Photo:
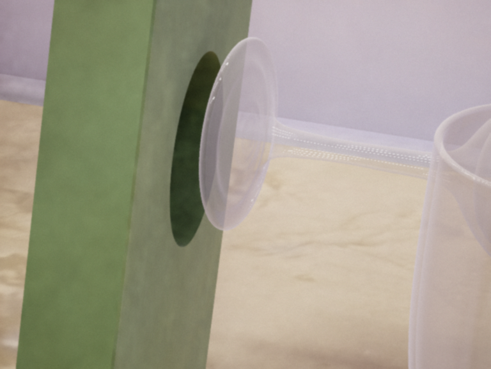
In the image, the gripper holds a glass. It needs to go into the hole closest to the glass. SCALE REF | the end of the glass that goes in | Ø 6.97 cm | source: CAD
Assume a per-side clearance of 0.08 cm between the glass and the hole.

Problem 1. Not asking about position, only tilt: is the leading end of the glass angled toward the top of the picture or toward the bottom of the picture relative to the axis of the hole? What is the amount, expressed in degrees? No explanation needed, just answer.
up, 1°
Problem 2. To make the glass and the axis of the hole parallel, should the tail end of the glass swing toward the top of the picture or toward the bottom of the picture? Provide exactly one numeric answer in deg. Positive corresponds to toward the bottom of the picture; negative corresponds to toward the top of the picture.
-1
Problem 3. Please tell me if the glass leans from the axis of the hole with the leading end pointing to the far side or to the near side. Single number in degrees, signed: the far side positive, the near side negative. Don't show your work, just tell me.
9
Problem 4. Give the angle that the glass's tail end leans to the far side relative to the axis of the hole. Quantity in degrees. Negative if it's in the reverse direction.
-9
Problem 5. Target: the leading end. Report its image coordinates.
(236, 133)
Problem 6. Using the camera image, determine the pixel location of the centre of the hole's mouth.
(197, 149)
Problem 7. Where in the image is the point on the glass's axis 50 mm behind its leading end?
(370, 156)
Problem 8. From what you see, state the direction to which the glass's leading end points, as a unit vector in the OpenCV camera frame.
[-0.93, -0.17, 0.33]
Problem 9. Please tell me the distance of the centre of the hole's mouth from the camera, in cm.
49.0 cm
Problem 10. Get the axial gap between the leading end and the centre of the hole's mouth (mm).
13.6 mm
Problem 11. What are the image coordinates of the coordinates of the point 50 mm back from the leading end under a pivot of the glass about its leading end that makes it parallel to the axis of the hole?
(374, 154)
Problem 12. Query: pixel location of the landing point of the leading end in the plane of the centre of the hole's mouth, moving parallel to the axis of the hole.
(200, 128)
